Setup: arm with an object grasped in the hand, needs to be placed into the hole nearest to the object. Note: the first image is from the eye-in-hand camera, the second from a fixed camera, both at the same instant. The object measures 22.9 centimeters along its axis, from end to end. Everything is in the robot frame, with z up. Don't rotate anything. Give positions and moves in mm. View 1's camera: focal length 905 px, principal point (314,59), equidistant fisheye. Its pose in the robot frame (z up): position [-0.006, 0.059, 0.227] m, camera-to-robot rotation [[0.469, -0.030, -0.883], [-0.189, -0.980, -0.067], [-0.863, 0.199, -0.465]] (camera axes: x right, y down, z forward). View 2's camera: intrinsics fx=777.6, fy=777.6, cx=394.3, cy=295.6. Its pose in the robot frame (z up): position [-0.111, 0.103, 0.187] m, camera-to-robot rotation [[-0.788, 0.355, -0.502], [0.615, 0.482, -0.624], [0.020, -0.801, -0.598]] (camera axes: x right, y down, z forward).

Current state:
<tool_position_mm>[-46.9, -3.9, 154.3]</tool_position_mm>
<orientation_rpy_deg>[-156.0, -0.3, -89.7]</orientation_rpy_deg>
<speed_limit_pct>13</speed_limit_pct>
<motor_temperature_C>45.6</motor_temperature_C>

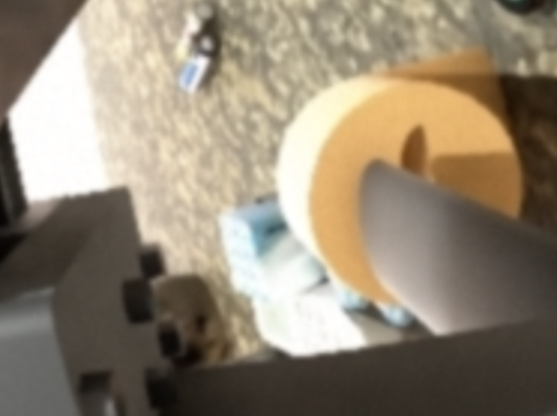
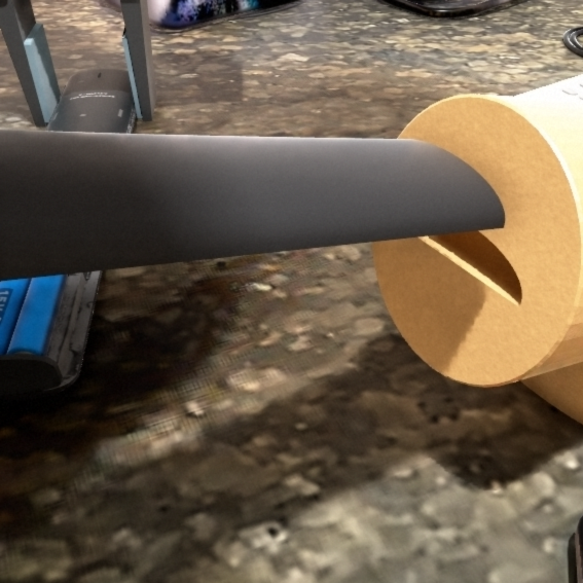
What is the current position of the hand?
[-46.9, -3.9, 154.3]
